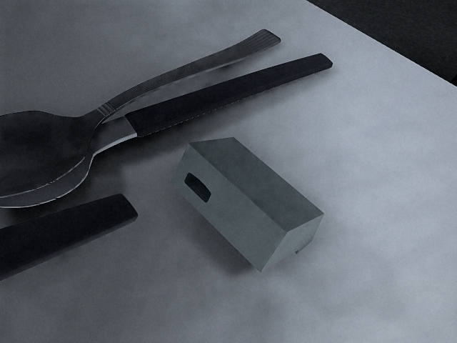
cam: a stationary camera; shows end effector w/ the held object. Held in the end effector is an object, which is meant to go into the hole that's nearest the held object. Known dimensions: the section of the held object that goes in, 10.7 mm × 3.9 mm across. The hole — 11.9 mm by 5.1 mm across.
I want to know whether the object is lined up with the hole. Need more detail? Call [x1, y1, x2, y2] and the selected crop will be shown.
[0, 60, 280, 340]
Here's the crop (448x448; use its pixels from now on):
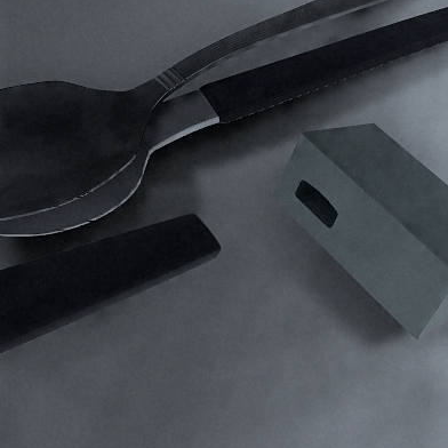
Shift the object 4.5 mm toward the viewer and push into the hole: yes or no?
No. Swing the object's rear end 5° toward the top of the picture and 8° toward the viewer, pivoting on its leading end. Turn it 5° anticlockwise, as seen from its rear end. Then make that move, and guide it straight in.
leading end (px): [209, 232]
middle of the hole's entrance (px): [316, 202]
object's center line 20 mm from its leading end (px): [109, 269]
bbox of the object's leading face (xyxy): [194, 211, 225, 255]
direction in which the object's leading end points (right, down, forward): [0.68, -0.25, 0.69]
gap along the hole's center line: 25.5 mm
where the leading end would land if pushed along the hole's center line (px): [301, 209]
